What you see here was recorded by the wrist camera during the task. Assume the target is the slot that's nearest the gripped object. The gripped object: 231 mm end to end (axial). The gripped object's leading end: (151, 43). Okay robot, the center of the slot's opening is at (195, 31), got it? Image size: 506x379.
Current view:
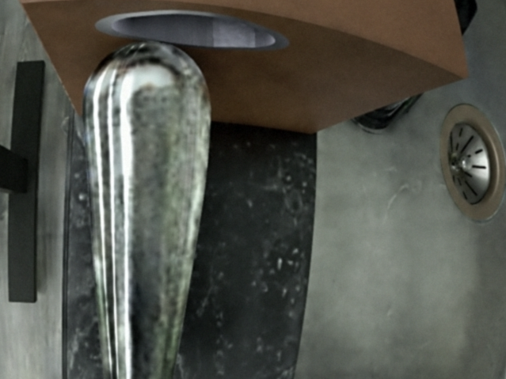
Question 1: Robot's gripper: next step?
Tilt the gripped object's tail end 4° closer to the camera, pivoting on its leading end. Move the gripped object 7.6 mm right and 4.0 mm closer to the camera. Then push it straight in.
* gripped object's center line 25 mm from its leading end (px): (146, 178)
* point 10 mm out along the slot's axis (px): (196, 83)
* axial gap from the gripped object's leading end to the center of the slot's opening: 0.7 mm
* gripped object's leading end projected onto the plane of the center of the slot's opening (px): (151, 39)
